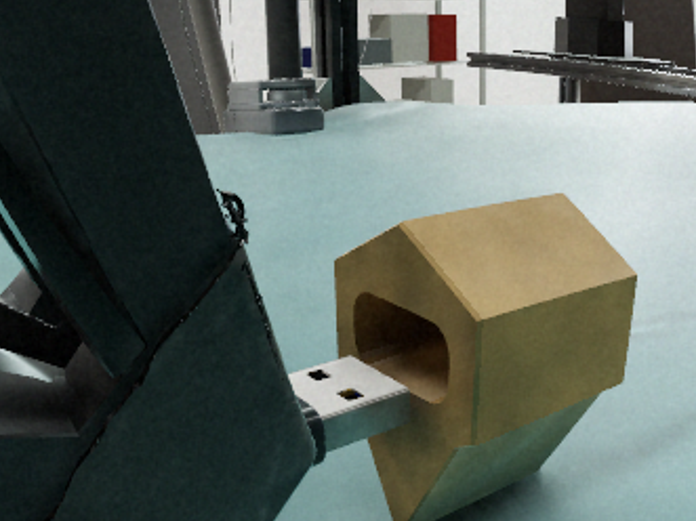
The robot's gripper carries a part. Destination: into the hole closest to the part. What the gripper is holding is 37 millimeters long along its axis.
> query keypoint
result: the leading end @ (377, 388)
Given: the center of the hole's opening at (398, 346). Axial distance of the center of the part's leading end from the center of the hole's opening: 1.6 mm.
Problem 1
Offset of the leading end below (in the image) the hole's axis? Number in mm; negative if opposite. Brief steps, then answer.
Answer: Leading end at (377, 388), hole at (398, 346)
Gap along the axis ≈ 1.6 mm
Pushed straight in, it lands at (388, 384)
Its miss has a component of 32.5 px toward the bottom of the picture
Scale that way ≈ 8.67 px/mm
Offset = 32.5 / 8.67 = 3.7 mm
Final answer: 3.7
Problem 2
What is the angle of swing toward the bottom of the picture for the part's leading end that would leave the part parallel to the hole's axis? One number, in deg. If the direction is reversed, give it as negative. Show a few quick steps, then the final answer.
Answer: Leading end at (377, 388)
10 mm back along its center line: (304, 412)
If it were straight, that would be at (305, 413)
The difference has a component of 1.5 px toward the top of the picture
At about 9.04 px/mm, that's 1.5 / 9.04 = 0.2 mm
Its tail end leans asin(0.2 / 10) = 1° that way, so its leading end points toward the bottom of the picture
Final answer: -1
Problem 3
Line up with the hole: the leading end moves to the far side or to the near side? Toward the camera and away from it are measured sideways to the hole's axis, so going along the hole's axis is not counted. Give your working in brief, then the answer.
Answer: Leading end at (377, 388), hole at (398, 346)
Gap along the axis ≈ 1.6 mm
Pushed straight in, it lands at (388, 384)
Its miss has a component of 21.5 px to the far side
Scale that way ≈ 4.84 px/mm
Offset = 21.5 / 4.84 = 4.4 mm
Final answer: Near side
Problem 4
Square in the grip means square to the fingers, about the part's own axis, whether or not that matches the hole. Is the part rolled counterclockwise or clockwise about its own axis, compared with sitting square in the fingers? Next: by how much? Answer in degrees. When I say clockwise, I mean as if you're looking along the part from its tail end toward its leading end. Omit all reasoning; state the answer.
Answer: 1 deg clockwise
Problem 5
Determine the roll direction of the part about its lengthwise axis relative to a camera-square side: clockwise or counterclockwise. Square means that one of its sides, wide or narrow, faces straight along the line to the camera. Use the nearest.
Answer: Clockwise
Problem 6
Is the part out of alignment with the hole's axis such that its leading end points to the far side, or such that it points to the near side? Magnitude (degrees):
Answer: 0 deg
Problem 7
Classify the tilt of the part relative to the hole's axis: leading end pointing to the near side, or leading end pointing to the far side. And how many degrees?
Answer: 0 deg
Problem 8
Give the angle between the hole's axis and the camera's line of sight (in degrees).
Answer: 55
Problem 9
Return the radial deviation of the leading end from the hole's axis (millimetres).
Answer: 5.8
